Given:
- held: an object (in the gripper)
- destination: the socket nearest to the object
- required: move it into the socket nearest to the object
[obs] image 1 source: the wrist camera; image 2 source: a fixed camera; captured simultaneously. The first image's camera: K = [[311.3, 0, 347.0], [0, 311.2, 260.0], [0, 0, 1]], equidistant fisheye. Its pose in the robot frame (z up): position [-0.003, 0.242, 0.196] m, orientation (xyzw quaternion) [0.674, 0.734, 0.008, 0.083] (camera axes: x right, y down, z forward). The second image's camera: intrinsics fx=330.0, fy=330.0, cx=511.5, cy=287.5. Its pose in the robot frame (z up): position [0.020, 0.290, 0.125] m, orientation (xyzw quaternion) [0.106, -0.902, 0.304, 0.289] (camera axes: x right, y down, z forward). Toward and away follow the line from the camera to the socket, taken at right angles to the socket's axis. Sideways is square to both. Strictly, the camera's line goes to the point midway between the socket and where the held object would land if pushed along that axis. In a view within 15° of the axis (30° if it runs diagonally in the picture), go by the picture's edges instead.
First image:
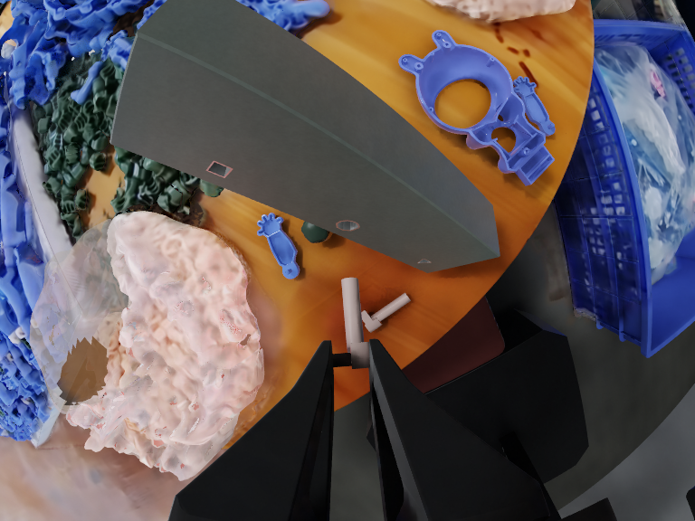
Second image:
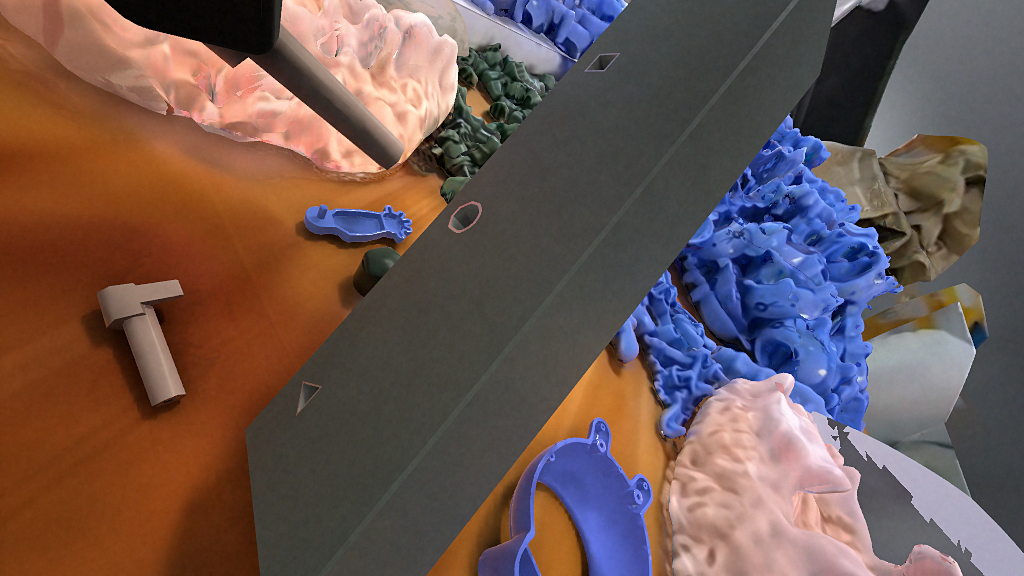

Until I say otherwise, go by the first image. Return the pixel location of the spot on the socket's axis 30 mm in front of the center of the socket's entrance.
(343, 302)
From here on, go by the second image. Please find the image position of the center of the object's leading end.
(392, 156)
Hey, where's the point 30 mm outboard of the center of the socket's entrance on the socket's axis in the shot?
(365, 103)
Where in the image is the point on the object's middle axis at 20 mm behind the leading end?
(285, 60)
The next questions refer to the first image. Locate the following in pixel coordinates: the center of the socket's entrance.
(347, 225)
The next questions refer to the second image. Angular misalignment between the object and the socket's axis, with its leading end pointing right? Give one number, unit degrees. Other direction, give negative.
5
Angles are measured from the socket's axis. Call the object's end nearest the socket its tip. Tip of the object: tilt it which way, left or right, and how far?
5° to the left
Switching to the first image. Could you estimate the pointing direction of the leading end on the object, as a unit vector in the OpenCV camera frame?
[-0.08, -0.95, 0.32]
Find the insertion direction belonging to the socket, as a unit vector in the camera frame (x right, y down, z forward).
[0.05, -0.94, 0.33]
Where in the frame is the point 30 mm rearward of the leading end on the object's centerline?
(356, 361)
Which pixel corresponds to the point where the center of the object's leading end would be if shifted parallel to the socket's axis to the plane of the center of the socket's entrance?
(352, 228)
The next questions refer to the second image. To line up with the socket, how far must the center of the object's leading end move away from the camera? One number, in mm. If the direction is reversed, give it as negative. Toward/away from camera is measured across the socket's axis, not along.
0
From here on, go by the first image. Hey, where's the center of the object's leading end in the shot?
(349, 279)
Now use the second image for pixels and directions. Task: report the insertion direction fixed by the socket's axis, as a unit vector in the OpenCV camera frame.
[0.46, 0.49, 0.74]
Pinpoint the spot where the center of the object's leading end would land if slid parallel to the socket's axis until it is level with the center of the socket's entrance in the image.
(456, 225)
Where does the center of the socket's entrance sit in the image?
(464, 216)
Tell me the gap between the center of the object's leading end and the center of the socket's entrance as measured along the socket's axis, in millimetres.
21 mm
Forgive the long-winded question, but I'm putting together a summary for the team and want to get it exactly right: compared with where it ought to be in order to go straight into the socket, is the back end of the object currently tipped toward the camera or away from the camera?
Toward
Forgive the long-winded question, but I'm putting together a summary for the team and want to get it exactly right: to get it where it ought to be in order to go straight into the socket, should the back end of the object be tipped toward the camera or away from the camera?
Away
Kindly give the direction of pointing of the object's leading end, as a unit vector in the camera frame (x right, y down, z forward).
[0.47, 0.37, 0.80]
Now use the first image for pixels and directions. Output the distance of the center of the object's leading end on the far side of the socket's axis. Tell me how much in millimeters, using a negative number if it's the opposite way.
2
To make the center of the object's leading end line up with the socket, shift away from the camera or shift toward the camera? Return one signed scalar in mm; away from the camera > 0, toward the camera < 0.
-2
